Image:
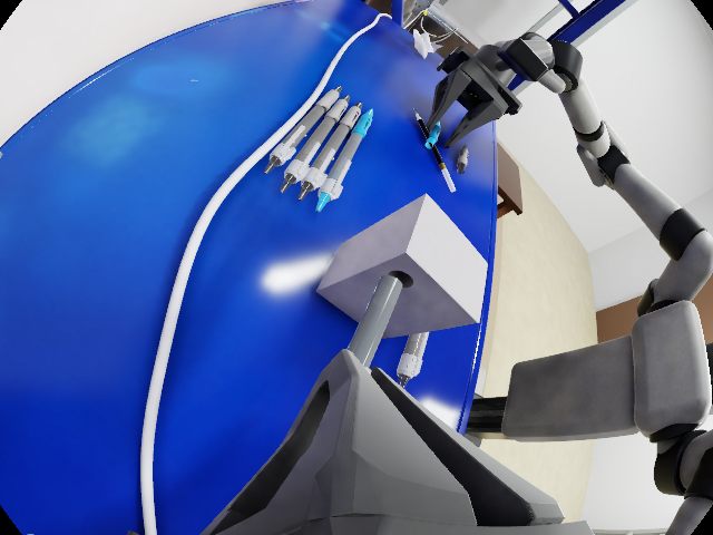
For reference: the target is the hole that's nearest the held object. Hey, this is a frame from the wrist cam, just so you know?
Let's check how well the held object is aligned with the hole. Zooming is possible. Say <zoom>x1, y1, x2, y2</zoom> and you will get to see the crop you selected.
<zoom>320, 230, 440, 350</zoom>
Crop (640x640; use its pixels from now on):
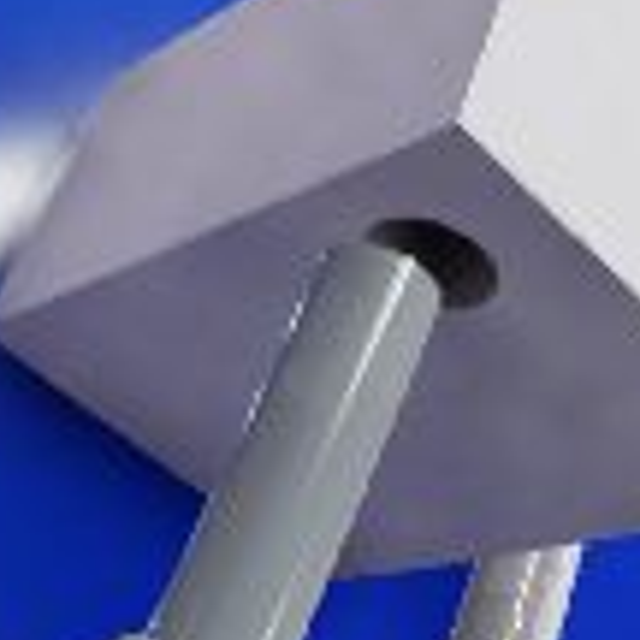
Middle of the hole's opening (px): (428, 264)
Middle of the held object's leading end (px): (381, 280)
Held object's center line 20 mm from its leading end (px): (287, 498)
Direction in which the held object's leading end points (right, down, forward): [0.40, -0.77, 0.50]
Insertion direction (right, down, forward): [0.36, -0.75, 0.55]
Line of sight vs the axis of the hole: 56°
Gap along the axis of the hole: 3 mm
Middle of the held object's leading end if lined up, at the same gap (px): (416, 298)
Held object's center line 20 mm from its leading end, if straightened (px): (297, 496)
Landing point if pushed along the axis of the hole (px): (394, 246)
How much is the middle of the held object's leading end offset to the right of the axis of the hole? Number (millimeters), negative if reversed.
-3
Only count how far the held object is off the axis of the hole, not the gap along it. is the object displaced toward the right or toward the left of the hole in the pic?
toward the left
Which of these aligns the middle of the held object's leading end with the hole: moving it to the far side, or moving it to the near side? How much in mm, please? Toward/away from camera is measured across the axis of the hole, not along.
1 mm to the far side
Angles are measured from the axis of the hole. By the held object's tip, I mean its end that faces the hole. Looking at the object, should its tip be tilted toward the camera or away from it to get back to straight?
away
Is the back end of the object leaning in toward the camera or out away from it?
away
